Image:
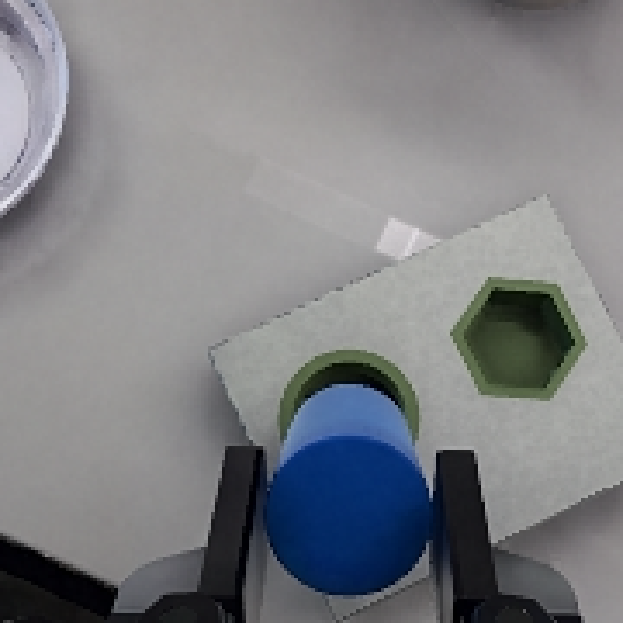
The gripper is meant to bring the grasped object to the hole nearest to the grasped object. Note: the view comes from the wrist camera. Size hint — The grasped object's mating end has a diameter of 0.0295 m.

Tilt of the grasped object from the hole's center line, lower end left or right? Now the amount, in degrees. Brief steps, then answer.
Lower end at (349, 444)
50 mm back along its center line: (347, 504)
If it were straight, that would be at (351, 406)
The difference has a component of 3.6 px left
At about 5.46 px/mm, that's 3.6 / 5.46 = 0.7 mm
Its rear end leans asin(0.7 / 50) = 1° that way, so its lower end points right
Answer: Right, 1°
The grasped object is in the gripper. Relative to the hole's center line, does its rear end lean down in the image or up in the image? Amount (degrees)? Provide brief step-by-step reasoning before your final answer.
Lower end at (349, 444)
50 mm back along its center line: (347, 504)
If it were straight, that would be at (351, 406)
The difference has a component of 95.0 px down in the image
At about 5.42 px/mm, that's 95.0 / 5.42 = 17.5 mm
Its rear end leans asin(17.5 / 50) = 20° that way, so its lower end points up in the image
Answer: Down, 20°
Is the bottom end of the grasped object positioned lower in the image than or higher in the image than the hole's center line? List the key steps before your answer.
Lower end at (349, 444), hole at (349, 418)
Gap along the axis ≈ 17.0 mm
Pushed straight in, it lands at (348, 453)
Its miss has a component of 35.1 px down in the image
Scale that way ≈ 3.81 px/mm
Offset = 35.1 / 3.81 = 9.2 mm
Answer: Lower
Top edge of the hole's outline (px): (349, 361)
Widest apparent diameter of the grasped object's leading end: 123 px
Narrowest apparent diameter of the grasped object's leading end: 119 px
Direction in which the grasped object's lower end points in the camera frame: [-0.02, -0.27, 0.96]
